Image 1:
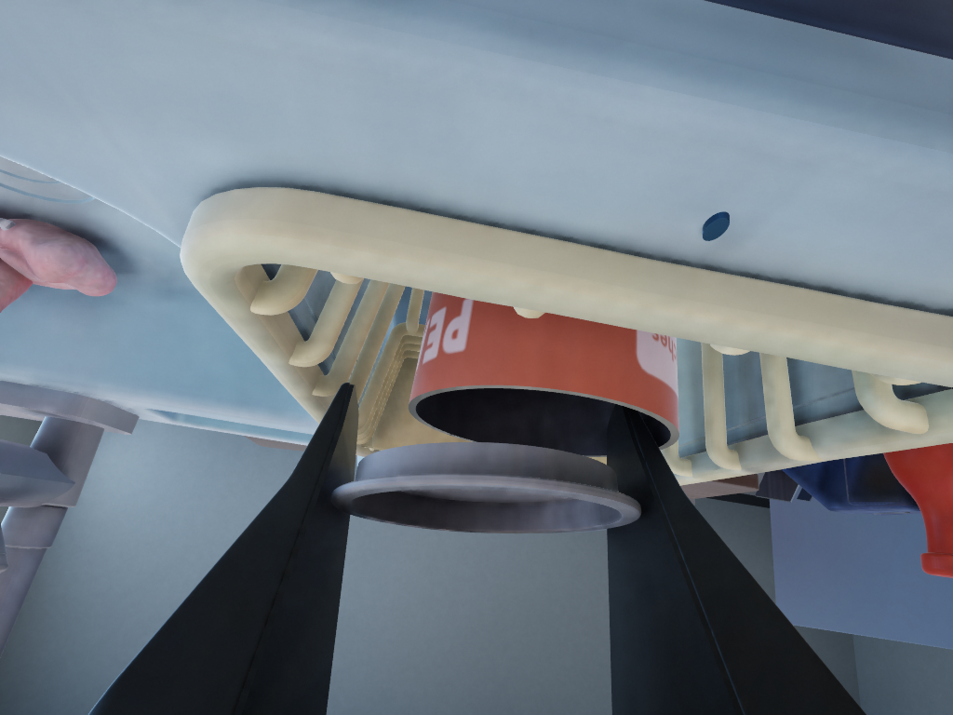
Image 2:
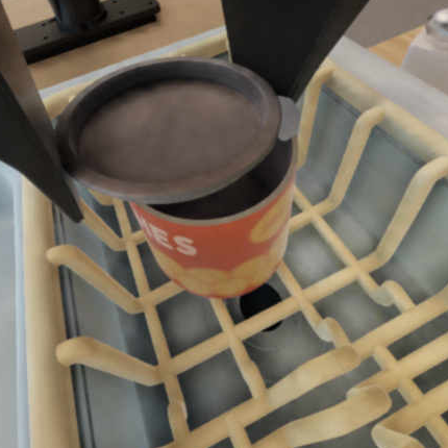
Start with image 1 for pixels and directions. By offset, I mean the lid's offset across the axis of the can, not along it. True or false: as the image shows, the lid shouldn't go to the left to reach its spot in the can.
True

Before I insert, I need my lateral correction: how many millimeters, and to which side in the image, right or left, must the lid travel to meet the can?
11 mm, right

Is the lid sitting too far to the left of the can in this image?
Yes

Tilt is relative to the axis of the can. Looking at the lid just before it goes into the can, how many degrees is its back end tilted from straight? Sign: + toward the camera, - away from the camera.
+5°

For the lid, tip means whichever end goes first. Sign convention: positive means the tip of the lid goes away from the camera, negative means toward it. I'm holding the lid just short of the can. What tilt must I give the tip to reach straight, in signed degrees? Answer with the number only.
-5

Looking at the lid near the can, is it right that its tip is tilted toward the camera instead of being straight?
No

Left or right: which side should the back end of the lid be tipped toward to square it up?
Left
